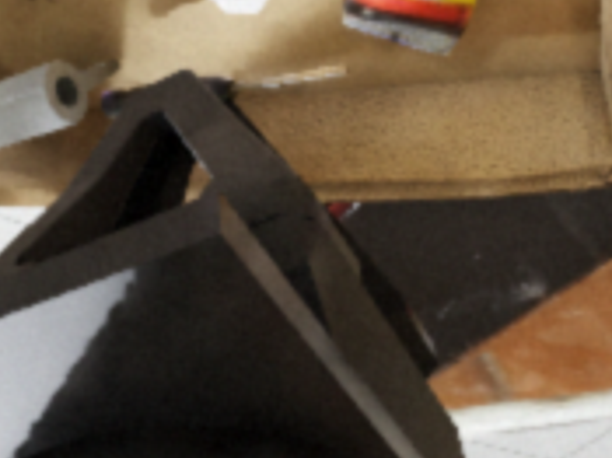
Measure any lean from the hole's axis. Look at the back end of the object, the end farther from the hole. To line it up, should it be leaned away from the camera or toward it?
Away
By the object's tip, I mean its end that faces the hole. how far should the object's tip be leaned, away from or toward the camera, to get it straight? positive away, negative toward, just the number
-5.7°
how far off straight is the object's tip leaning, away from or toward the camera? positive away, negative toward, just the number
+5.7°
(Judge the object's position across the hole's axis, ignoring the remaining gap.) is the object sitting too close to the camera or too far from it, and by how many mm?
too far from the camera, 6.9 mm
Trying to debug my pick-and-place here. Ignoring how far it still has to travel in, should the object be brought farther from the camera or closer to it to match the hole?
Closer
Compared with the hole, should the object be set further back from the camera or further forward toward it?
Further forward
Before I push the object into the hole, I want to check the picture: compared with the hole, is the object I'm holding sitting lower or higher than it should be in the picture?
lower
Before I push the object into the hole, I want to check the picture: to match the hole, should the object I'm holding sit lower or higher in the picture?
higher
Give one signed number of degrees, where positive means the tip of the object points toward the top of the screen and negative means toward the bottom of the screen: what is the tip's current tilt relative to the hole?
7.9
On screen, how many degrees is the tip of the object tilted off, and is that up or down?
7.9°, up
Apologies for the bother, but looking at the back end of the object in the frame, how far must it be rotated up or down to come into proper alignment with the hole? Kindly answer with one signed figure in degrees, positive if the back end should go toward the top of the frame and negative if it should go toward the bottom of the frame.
+7.9°
